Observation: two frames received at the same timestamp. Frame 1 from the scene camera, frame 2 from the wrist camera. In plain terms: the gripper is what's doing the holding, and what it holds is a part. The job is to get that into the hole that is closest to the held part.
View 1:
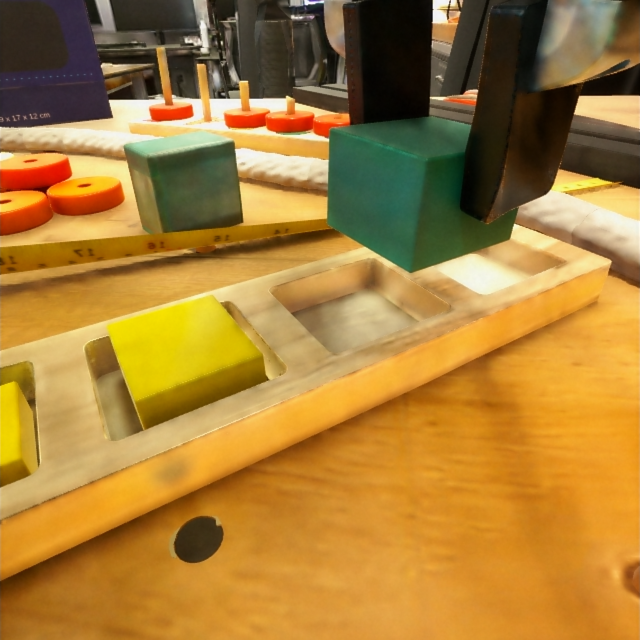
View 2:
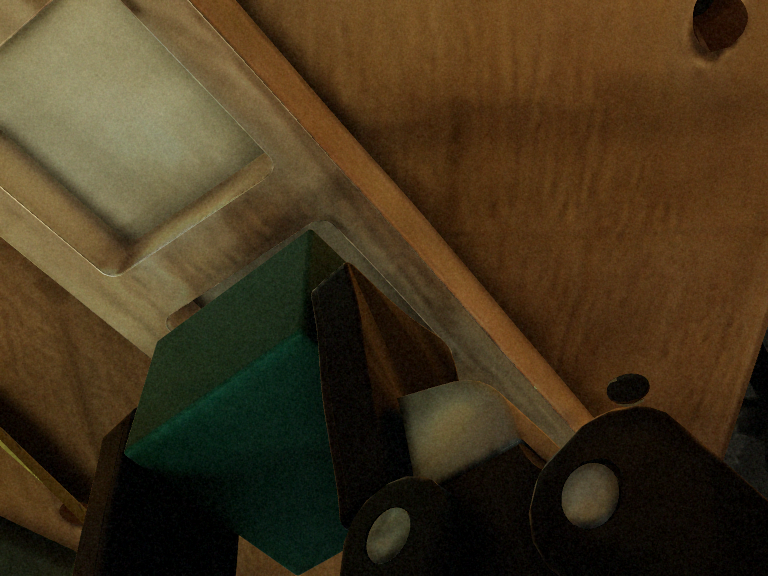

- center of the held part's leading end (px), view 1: (415, 232)
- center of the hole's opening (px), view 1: (356, 297)
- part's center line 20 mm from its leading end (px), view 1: (427, 151)
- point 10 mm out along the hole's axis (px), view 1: (357, 266)
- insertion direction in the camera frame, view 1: [0.02, 0.83, 0.56]
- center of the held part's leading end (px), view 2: (308, 354)
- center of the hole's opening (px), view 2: (311, 339)
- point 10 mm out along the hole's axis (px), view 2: (308, 376)
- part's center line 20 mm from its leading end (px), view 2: (299, 447)
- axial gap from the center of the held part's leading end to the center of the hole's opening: 20.6 mm
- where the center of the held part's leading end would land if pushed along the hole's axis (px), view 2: (314, 275)
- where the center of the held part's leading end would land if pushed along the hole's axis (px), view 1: (408, 302)
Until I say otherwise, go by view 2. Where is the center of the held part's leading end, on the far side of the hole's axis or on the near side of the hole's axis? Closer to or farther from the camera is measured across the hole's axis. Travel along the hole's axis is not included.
near side
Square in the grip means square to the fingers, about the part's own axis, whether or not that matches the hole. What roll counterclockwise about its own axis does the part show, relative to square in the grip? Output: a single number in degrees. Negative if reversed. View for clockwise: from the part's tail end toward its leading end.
1
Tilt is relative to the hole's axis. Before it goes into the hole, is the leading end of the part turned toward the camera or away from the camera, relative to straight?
away
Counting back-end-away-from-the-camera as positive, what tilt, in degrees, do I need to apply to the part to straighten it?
2 degrees
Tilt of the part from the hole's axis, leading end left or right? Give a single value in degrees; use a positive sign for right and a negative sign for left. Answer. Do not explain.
0
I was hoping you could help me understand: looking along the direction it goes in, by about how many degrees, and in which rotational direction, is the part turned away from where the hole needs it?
3° counterclockwise
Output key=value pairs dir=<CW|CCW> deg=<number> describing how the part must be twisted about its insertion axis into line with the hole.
dir=CW deg=3
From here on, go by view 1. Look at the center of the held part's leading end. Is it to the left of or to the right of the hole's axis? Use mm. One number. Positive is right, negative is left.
14.6
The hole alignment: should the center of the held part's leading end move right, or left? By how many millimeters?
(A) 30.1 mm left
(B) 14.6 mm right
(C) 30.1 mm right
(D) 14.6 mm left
D
